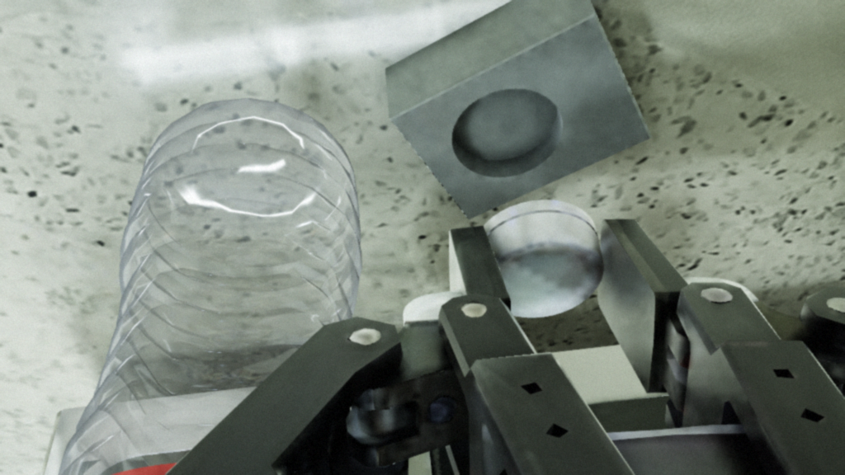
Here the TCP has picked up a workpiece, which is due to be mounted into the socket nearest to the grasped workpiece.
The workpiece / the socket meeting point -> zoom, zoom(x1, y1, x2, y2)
zoom(370, 10, 700, 340)
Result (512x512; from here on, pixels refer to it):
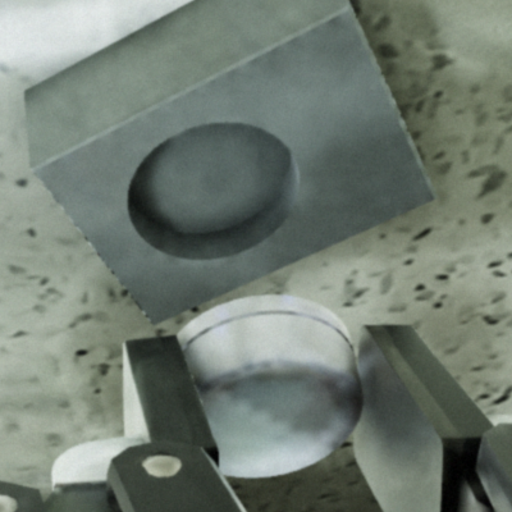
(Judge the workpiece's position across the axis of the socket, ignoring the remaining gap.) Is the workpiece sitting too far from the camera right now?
Yes
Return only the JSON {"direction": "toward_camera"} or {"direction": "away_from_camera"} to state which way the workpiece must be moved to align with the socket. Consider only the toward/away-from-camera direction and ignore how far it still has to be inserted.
{"direction": "toward_camera"}
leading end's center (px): x=255, y=361
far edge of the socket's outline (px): x=228, y=256
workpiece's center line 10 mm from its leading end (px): x=268, y=413
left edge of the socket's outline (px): x=128, y=216
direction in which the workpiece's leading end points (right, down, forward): [-0.08, -0.73, 0.68]
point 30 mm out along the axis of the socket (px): x=244, y=323
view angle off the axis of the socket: 41°
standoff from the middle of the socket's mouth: 35.8 mm
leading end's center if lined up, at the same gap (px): x=251, y=352
